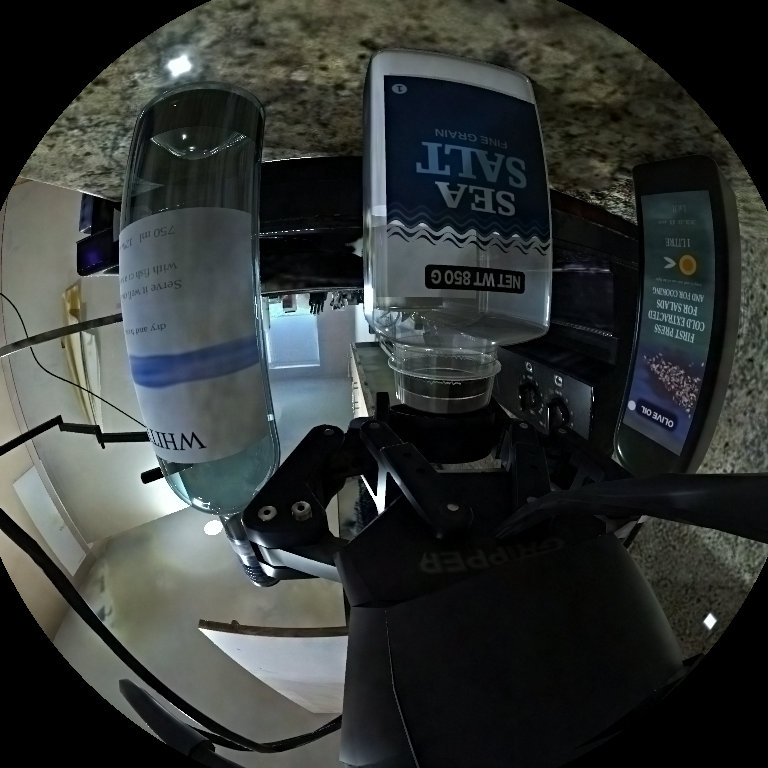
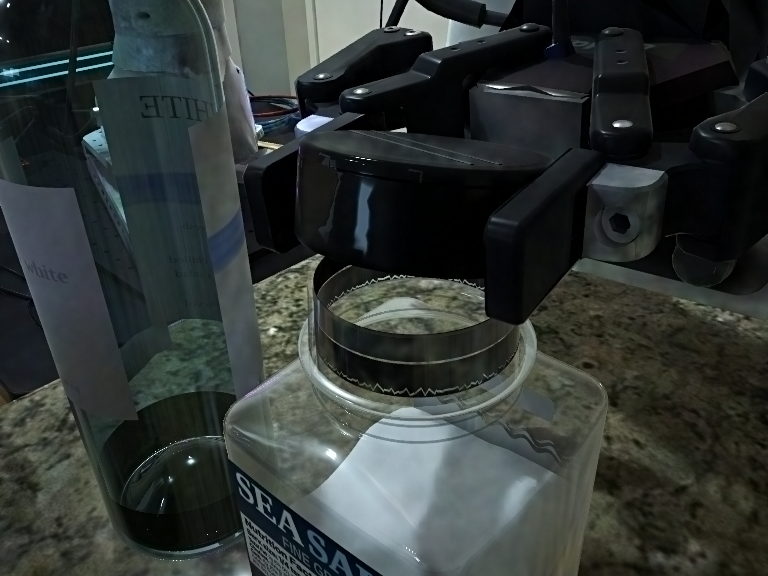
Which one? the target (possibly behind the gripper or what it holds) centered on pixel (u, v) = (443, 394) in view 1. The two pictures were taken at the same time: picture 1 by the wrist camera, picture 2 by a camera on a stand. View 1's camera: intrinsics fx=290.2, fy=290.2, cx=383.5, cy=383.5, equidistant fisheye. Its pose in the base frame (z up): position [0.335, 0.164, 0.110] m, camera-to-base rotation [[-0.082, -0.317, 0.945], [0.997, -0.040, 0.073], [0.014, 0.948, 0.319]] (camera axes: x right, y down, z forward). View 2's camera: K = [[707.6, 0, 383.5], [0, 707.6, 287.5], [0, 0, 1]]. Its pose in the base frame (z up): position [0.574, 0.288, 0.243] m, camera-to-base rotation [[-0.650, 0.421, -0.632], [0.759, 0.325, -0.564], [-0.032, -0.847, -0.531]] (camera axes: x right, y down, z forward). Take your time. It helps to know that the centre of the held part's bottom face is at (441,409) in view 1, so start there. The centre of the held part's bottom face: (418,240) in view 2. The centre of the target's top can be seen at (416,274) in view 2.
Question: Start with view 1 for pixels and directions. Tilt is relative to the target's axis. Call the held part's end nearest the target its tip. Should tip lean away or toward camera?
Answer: toward

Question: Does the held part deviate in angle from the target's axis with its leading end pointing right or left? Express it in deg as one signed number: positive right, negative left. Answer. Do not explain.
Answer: -1

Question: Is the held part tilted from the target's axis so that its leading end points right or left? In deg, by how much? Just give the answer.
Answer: Left, 1 degree

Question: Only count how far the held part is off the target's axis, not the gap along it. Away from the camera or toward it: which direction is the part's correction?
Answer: Away from the camera.

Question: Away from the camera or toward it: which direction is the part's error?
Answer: Toward the camera.
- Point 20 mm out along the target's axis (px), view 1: (440,429)
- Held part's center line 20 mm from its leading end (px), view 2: (428,149)
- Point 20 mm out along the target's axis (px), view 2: (415,191)
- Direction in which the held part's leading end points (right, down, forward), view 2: [-0.09, 0.94, 0.32]
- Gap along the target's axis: 7 mm
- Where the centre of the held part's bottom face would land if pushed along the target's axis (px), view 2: (418,268)
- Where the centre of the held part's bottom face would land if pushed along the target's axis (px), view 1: (442,396)
